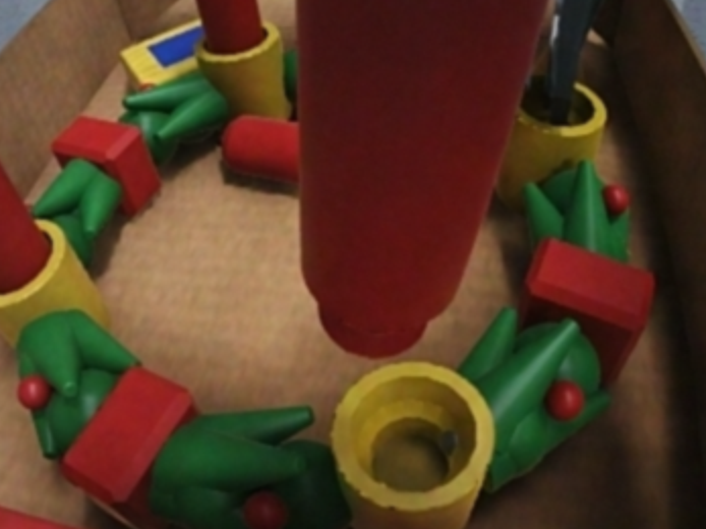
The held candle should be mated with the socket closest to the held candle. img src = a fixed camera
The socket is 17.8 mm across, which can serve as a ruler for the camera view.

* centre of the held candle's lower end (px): (372, 316)
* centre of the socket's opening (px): (413, 431)
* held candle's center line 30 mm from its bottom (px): (405, 103)
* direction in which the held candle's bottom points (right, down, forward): [0.02, 0.50, 0.86]
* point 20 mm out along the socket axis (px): (417, 359)
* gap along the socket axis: 25.2 mm
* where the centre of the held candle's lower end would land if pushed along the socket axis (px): (377, 416)
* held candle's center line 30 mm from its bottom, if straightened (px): (355, 87)

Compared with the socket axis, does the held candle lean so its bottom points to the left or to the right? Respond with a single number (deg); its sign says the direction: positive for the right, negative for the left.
-7

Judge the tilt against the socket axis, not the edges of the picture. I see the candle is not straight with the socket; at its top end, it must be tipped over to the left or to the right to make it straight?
It must be tipped to the left.

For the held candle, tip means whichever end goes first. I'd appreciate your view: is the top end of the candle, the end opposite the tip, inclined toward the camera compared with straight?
Yes

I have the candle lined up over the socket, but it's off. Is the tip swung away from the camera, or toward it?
Away from the camera.

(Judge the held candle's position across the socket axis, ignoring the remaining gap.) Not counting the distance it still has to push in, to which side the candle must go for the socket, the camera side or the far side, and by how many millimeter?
To the camera side, 2.4 mm.

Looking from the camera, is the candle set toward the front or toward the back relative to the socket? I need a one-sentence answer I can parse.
It is set toward the back.
